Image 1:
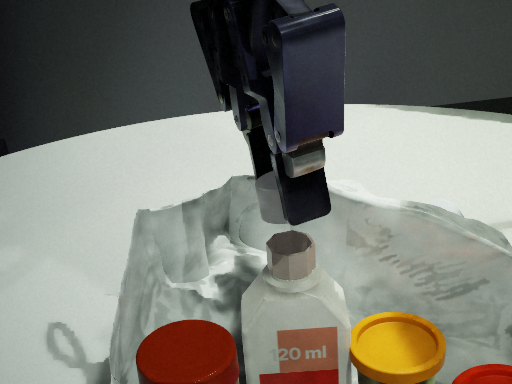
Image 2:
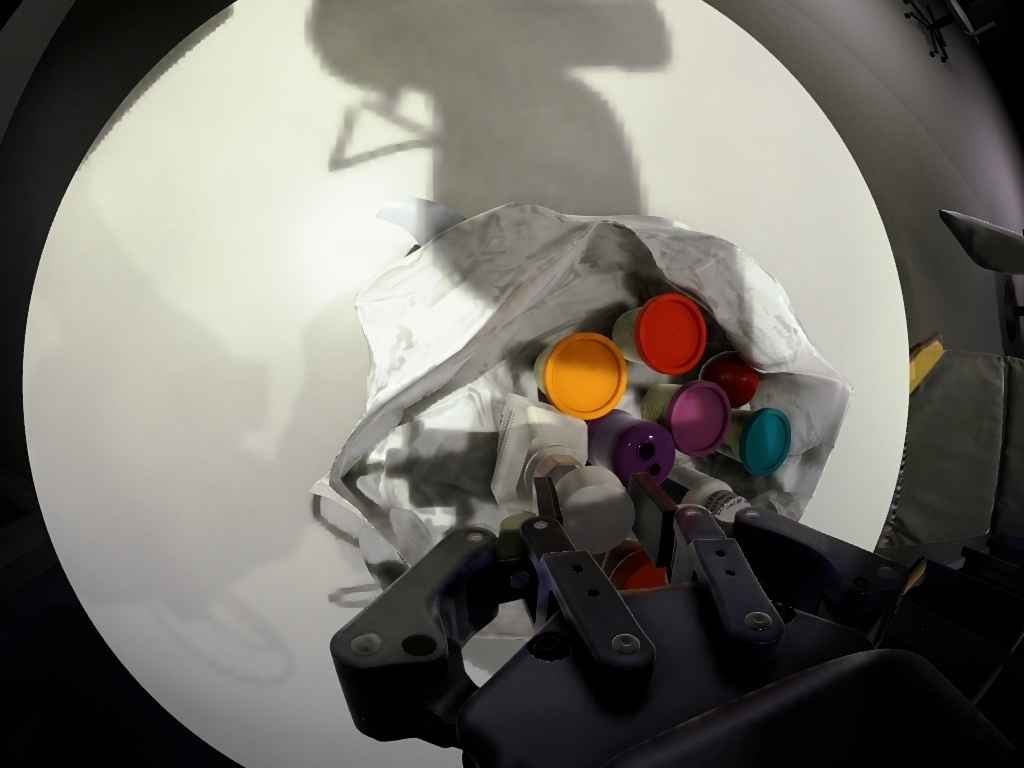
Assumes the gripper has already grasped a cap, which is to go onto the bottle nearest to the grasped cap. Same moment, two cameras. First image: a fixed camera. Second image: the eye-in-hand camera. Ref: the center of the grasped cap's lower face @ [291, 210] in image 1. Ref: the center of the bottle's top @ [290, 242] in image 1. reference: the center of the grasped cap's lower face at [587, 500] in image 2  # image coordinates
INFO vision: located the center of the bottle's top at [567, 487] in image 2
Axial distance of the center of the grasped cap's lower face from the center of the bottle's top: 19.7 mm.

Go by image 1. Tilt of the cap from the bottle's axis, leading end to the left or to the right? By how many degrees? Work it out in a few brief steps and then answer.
Leading end at [291, 210]
10 mm back along its center line: [287, 192]
If it were straight, that would be at [290, 193]
The difference has a component of 2.7 px to the left
At about 2.05 px/mm, that's 2.7 / 2.05 = 1.3 mm
Its back end leans asin(1.3 / 10) = 7° that way, so its leading end points to the right
So: right, 7°

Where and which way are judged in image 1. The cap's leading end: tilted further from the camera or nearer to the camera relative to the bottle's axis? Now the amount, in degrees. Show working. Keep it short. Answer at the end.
Leading end at [291, 210]
10 mm back along its center line: [287, 192]
If it were straight, that would be at [290, 193]
The difference has a component of 1.3 px further from the camera
At about 0.98 px/mm, that's 1.3 / 0.98 = 1.3 mm
Its back end leans asin(1.3 / 10) = 7° that way, so its leading end points nearer to the camera
So: nearer, 7°

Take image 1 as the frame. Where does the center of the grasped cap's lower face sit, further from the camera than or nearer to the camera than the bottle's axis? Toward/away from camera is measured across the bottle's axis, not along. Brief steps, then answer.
Image 1: leading end at [291, 210], bottle at [290, 242]
Image 2: leading end at [587, 500], bottle at [567, 487]
Let g be the gap along the axis, d the offset away from image 1's camera, and s the offset to the right in image 1
s ≈ 1.3 mm
In image 1 it looks 15.6 mm out along the axis: 0.85 g + 0.53 d = 15.6
In image 2 it looks 9.7 mm out along the axis: 0.44 g - 0.8 d - 0.41 s = 9.7
Solving: g = 19.6 mm, d = -2.0 mm
So: nearer
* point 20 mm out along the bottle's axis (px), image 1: [288, 208]
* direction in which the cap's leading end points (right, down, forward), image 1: [0.20, 0.92, 0.35]
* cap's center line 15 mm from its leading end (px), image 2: [595, 517]
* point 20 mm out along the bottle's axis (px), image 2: [582, 502]
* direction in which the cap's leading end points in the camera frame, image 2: [-0.02, -0.16, 0.99]
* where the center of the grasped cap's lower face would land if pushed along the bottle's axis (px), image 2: [572, 486]
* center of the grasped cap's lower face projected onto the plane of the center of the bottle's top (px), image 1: [293, 244]
